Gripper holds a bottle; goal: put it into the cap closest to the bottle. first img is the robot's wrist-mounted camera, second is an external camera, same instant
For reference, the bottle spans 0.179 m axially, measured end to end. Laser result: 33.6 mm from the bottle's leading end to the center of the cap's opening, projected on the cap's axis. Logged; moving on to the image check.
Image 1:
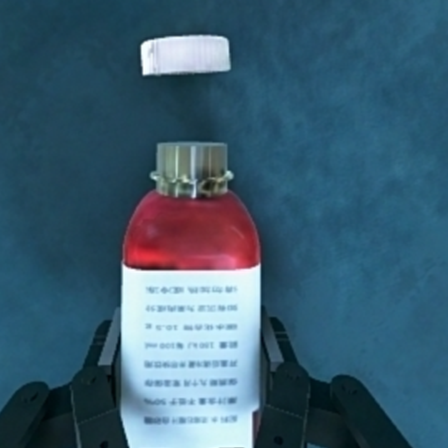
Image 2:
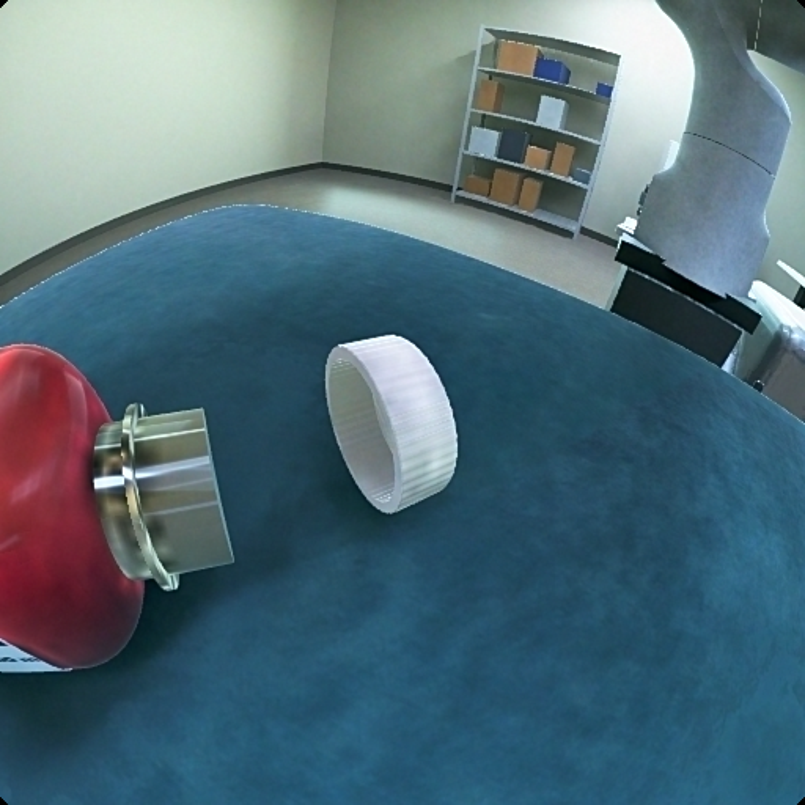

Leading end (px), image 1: [192, 143]
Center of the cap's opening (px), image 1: [186, 72]
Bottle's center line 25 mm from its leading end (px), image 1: [191, 196]
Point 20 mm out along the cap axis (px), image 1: [189, 115]
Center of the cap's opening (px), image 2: [357, 432]
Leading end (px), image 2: [216, 485]
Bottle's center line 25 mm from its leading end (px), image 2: [107, 504]
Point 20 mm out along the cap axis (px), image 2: [273, 459]
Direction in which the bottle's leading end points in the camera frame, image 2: [0.87, -0.14, 0.47]
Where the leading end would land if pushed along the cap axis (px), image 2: [358, 439]
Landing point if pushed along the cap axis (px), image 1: [187, 72]
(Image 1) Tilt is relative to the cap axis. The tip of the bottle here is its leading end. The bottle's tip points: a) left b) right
b
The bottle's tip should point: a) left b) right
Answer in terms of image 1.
a
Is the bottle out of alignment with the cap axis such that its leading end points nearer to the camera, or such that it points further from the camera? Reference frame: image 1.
Further
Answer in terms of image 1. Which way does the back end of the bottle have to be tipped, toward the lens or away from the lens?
Away from the lens
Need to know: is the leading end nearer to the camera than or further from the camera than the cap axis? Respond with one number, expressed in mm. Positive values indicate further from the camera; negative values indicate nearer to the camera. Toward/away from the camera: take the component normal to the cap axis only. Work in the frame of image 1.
+2.0
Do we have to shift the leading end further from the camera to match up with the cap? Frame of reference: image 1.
No
